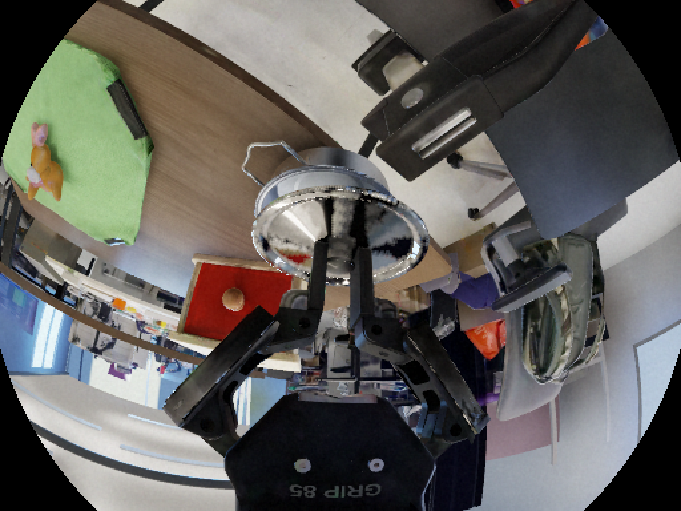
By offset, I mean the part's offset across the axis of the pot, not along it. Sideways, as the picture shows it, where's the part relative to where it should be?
Too far right
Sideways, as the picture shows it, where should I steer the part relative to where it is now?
Further left
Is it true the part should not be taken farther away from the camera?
No
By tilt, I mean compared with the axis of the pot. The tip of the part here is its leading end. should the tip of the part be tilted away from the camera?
yes
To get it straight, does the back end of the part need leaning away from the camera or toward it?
Toward the camera
